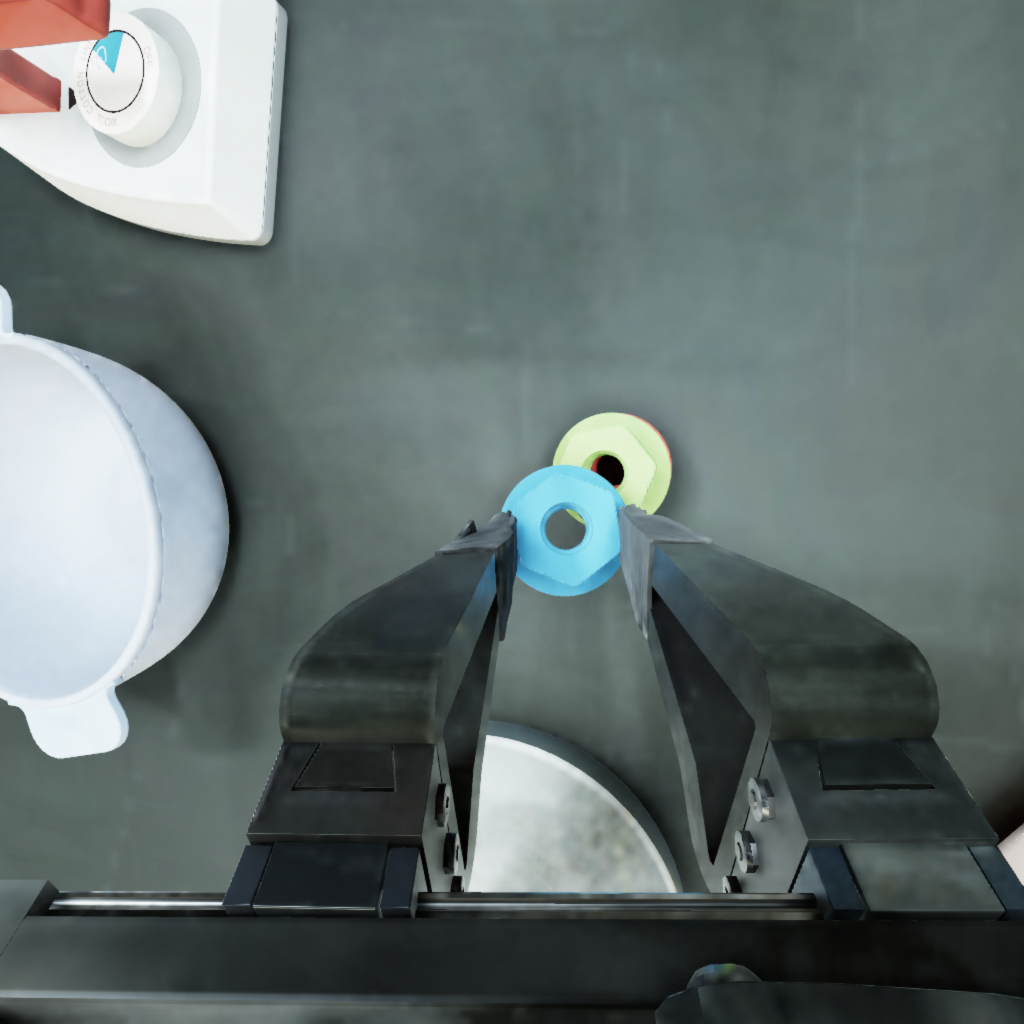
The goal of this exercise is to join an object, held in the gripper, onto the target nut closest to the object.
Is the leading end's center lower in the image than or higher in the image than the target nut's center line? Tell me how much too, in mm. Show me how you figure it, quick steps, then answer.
Leading end at [564, 530], target nut at [603, 474]
Gap along the axis ≈ 9.4 mm
Pushed straight on, it lands at [571, 525]
Its miss has a component of 52.3 px down in the image
Scale that way ≈ 3.64 px/mm
Offset = 52.3 / 3.64 = 14.4 mm
Final answer: lower, 14.4 mm

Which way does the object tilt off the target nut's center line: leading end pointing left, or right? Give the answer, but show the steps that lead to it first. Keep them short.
Leading end at [564, 530]
10 mm back along its center line: [566, 528]
If it were straight, that would be at [555, 535]
The difference has a component of 10.1 px right
At about 3.98 px/mm, that's 10.1 / 3.98 = 2.5 mm
Its rear end leans asin(2.5 / 10) = 14° that way, so its leading end points left
Final answer: left

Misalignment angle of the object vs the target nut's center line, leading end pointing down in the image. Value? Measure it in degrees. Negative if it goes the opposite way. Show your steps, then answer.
Leading end at [564, 530]
10 mm back along its center line: [566, 528]
If it were straight, that would be at [555, 535]
The difference has a component of 6.8 px up in the image
At about 4.03 px/mm, that's 6.8 / 4.03 = 1.7 mm
Its rear end leans asin(1.7 / 10) = 10° that way, so its leading end points down in the image
Final answer: 10

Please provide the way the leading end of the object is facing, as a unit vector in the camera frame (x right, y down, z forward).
[0.04, 0.06, 1.00]

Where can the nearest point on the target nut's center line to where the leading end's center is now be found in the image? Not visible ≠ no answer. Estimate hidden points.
[598, 475]

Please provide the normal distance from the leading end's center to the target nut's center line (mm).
16.8 mm
